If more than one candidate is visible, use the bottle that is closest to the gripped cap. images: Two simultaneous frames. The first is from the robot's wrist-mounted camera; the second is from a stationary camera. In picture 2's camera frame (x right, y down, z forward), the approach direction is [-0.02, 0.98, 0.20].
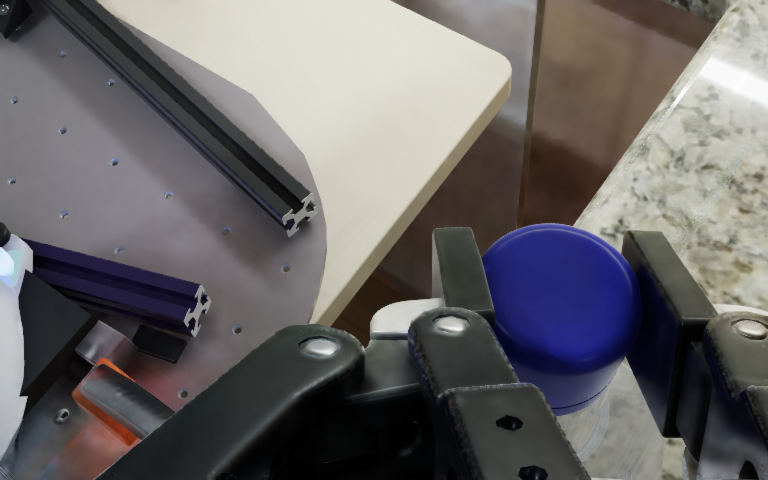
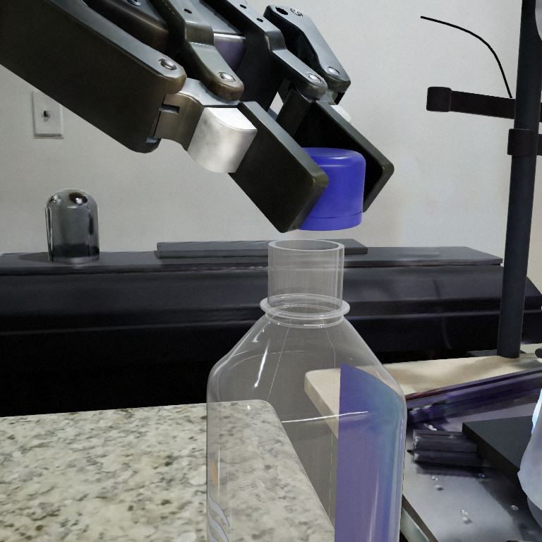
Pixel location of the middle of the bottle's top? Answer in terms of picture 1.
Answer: (546, 370)
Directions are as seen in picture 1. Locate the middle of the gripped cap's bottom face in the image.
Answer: (539, 344)
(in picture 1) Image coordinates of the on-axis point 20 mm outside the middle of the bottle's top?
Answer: (555, 331)
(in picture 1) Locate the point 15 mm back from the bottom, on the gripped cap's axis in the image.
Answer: (553, 307)
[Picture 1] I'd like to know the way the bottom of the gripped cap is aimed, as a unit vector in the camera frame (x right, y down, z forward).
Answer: [-0.01, 0.55, 0.84]
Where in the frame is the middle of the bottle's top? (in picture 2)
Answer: (306, 244)
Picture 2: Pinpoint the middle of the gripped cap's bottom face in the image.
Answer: (315, 219)
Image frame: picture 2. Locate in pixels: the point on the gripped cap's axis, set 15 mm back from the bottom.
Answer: (317, 174)
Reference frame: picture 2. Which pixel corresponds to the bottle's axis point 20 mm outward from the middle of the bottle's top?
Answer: (308, 183)
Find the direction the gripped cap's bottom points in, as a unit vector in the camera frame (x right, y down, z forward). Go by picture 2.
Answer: [-0.01, 0.95, 0.32]
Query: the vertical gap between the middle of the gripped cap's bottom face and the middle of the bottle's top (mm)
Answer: 8.3
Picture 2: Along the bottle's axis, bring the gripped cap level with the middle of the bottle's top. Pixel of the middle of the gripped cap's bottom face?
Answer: (314, 244)
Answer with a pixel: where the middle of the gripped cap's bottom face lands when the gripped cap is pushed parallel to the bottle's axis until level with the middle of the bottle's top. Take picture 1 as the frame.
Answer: (536, 360)
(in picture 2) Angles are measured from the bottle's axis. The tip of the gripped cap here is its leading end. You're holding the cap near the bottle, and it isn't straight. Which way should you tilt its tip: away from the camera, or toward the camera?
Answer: toward
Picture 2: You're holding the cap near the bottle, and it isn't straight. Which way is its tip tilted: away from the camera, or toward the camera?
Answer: away
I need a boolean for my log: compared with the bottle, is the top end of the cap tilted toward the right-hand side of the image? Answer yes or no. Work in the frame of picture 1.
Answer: yes
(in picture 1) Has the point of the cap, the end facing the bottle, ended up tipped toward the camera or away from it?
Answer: Toward the camera
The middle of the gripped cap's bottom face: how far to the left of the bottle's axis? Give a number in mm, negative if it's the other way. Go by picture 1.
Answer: 2.3
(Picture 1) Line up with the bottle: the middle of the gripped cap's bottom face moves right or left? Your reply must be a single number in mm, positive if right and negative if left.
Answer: 2.3
